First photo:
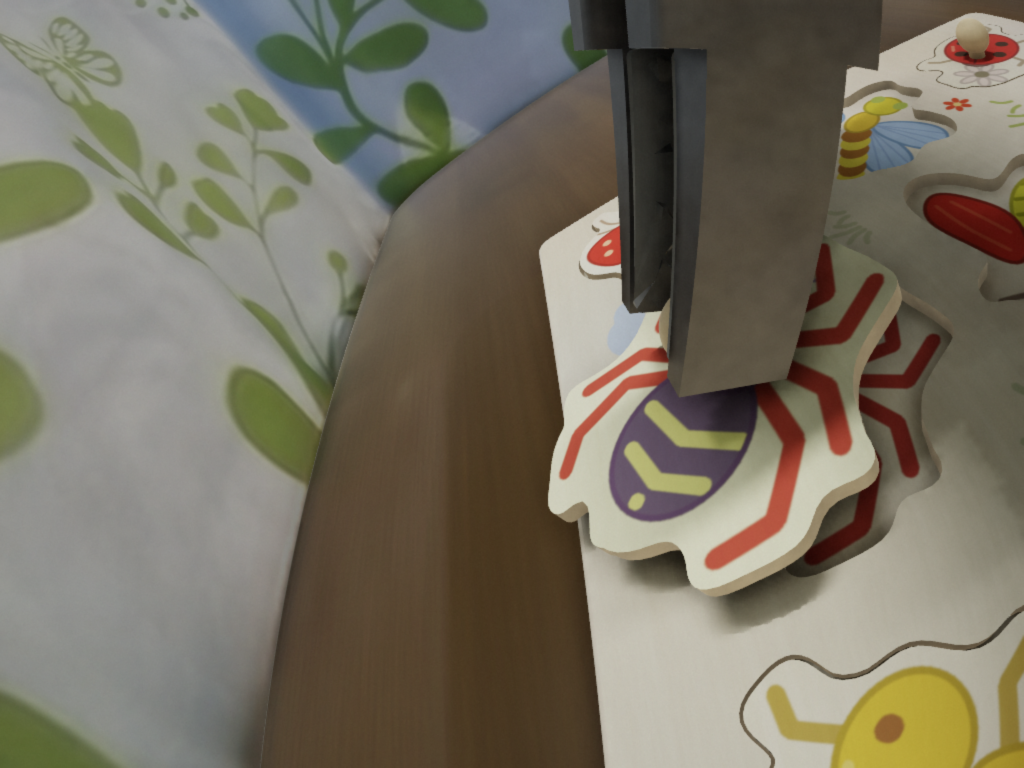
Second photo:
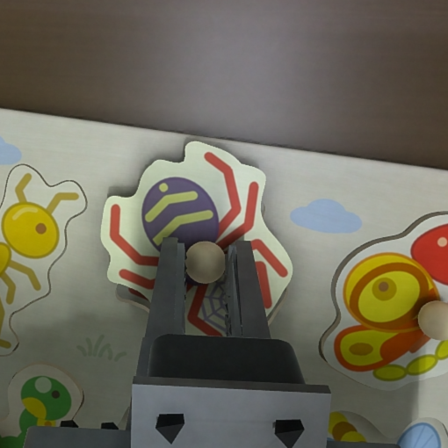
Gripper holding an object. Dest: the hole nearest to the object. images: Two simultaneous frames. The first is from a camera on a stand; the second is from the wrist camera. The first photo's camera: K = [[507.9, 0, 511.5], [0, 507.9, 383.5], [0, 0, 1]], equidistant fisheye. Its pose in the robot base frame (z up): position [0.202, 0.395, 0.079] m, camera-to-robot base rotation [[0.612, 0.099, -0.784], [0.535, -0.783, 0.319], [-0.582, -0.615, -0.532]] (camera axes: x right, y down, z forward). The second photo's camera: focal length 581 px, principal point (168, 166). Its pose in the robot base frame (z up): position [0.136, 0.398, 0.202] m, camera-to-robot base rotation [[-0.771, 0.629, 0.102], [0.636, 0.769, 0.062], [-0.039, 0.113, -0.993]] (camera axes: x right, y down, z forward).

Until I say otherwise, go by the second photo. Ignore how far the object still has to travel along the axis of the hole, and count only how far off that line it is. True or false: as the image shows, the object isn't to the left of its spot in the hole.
False
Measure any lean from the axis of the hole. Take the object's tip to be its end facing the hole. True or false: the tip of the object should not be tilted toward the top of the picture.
False
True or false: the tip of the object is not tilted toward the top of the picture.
True
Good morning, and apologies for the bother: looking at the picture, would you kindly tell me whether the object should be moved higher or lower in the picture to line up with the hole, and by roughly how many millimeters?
Lower, by 11.6 mm
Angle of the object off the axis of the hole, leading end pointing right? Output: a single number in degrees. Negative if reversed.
-1
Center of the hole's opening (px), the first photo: (790, 394)
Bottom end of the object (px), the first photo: (717, 391)
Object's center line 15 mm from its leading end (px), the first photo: (670, 332)
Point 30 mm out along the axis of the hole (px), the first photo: (738, 262)
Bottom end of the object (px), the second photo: (198, 244)
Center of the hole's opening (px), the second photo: (200, 269)
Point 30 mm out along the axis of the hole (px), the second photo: (202, 298)
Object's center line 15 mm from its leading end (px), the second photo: (200, 251)
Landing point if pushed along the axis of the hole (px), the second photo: (198, 236)
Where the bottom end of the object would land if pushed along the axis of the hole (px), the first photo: (739, 434)
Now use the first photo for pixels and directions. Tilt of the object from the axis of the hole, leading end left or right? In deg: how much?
Right, 7 deg
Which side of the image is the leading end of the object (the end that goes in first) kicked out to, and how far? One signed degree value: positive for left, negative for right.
-7°
